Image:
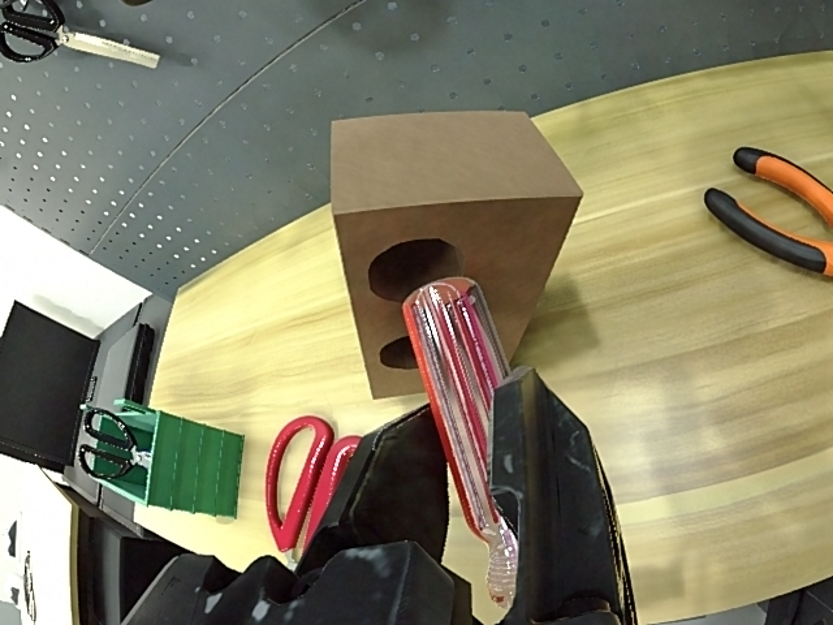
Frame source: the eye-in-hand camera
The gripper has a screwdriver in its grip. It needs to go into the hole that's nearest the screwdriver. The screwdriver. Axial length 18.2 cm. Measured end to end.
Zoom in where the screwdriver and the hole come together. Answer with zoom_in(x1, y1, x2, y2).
zoom_in(240, 80, 570, 410)
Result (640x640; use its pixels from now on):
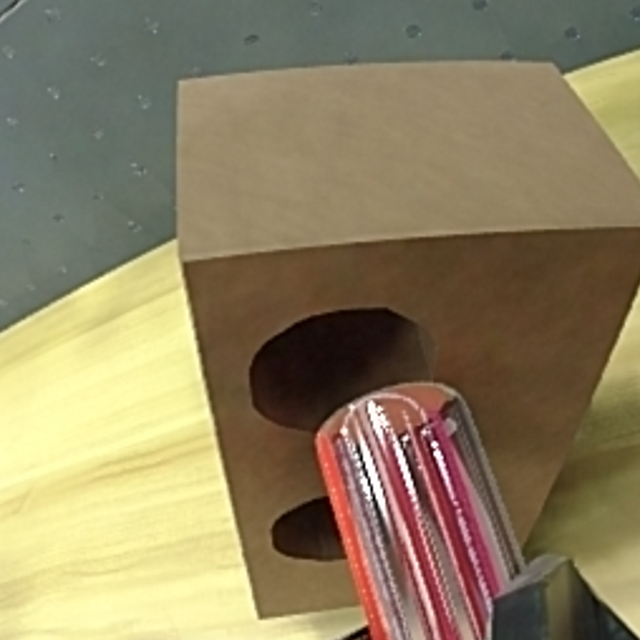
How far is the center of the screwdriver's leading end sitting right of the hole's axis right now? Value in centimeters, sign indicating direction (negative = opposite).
0.44
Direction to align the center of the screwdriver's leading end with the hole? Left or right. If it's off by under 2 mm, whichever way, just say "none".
Left
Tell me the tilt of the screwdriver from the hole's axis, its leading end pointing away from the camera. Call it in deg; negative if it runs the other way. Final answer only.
-14
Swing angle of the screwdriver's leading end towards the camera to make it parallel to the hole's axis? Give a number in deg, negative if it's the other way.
-14
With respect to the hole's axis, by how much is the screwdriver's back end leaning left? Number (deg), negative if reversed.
-5
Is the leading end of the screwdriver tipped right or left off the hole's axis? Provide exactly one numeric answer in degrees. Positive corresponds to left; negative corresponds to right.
5
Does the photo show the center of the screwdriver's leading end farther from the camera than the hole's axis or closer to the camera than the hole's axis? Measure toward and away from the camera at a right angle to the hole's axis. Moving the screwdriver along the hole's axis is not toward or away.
Farther
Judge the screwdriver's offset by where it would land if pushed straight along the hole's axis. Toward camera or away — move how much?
6.7 mm toward the camera.
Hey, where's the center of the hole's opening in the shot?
(345, 376)
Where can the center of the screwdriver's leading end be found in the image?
(385, 411)
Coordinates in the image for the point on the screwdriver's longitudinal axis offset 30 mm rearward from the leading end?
(452, 613)
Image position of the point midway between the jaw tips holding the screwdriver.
(464, 598)
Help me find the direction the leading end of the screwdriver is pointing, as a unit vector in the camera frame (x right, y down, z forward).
[-0.28, -0.90, 0.33]
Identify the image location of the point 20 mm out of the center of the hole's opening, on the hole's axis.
(371, 502)
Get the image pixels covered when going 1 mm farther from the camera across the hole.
4.6
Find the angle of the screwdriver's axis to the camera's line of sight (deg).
69 deg
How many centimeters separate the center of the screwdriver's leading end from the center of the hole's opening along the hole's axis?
0.24 cm
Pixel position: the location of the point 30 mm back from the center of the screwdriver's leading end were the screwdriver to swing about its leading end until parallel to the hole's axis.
(431, 606)
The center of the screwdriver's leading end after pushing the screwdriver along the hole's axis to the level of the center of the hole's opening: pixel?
(382, 397)
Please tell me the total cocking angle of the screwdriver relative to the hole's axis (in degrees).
15 deg
